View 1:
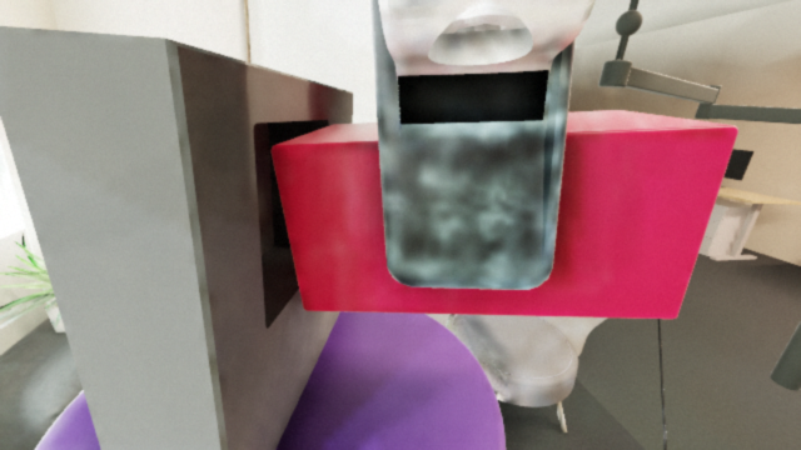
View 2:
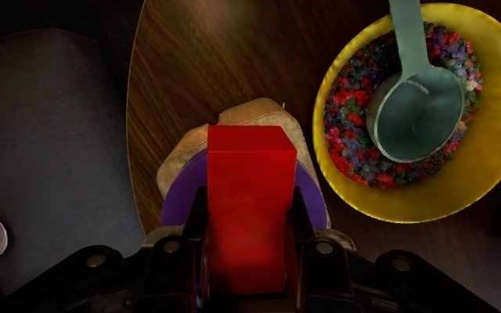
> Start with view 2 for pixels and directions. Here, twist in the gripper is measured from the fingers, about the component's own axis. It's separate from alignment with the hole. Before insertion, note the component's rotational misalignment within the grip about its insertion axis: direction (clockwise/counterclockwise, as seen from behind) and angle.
Counterclockwise, 6°

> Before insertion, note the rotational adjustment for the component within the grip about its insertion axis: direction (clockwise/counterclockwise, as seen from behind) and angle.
Clockwise, 6°

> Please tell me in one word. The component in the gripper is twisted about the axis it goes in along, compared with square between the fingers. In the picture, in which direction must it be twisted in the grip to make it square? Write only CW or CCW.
CW

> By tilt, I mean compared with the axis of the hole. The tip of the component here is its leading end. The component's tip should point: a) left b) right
b

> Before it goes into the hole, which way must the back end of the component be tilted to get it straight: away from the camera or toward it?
The back end must be tilted 7° away from the camera.

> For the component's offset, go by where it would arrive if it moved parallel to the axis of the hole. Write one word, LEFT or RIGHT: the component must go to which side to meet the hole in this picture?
RIGHT

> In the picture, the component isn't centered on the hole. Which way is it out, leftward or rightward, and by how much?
Leftward, 2.0 mm

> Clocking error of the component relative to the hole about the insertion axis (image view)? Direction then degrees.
CCW 4 deg

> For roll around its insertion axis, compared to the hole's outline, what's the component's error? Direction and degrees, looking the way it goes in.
Counterclockwise 4°
